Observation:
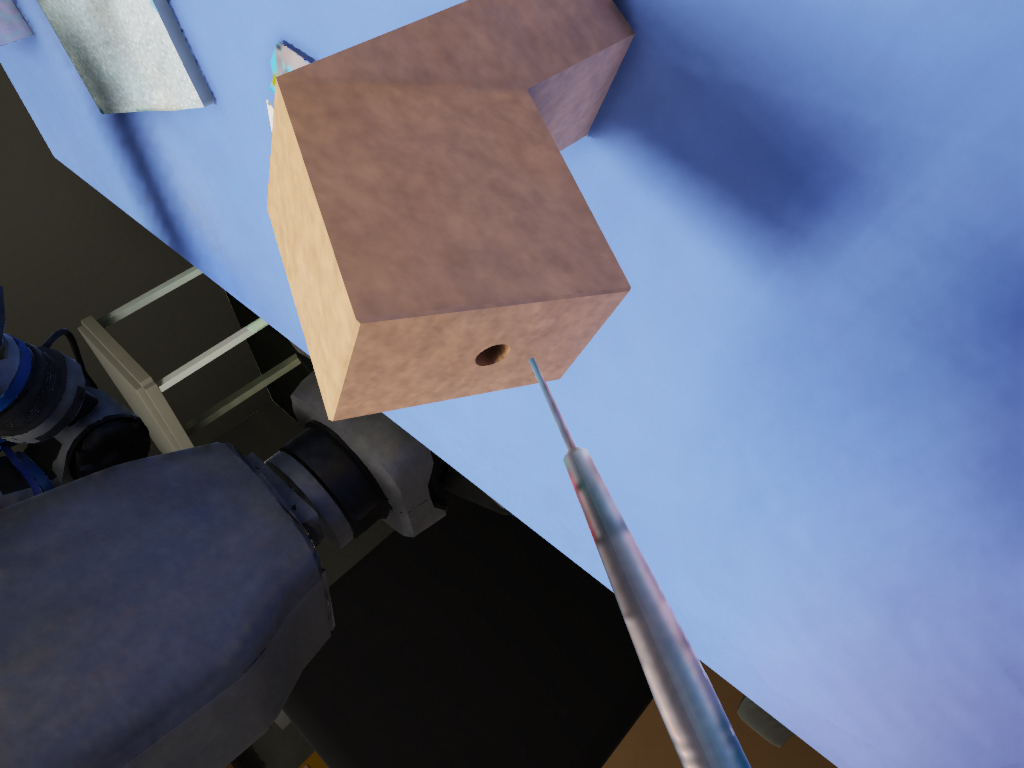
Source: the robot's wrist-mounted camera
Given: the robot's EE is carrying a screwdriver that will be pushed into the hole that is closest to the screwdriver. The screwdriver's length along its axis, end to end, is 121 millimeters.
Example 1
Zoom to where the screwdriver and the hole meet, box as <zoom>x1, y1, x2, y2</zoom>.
<zoom>420, 300, 610, 490</zoom>
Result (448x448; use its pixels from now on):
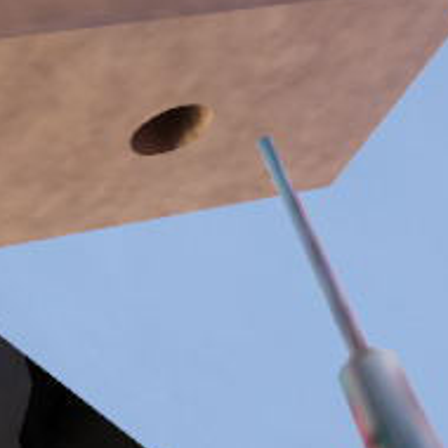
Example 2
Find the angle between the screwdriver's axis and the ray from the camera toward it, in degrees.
66 degrees
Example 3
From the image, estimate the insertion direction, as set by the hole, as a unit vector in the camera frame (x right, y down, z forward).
[-0.36, -0.86, 0.38]
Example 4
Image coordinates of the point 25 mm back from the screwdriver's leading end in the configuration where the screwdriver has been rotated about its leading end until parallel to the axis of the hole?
(394, 440)
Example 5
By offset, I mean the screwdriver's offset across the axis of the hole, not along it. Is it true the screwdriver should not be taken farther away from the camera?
Yes
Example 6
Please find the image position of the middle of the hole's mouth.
(170, 130)
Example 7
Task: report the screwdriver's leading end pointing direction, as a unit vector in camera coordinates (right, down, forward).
[-0.37, -0.85, 0.38]
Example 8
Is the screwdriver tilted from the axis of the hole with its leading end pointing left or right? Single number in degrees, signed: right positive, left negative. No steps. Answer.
-1
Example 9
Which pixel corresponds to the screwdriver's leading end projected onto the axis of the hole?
(180, 154)
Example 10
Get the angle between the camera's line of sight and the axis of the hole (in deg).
65 degrees
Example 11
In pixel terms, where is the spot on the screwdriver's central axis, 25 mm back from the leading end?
(398, 438)
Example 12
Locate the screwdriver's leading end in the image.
(263, 139)
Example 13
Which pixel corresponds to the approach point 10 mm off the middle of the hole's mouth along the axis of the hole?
(218, 247)
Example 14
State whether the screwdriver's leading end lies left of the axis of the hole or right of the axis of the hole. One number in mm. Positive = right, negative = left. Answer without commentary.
6.1
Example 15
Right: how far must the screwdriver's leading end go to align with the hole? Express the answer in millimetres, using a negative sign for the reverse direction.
-6.1
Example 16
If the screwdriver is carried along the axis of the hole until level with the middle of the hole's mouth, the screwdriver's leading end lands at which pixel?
(253, 117)
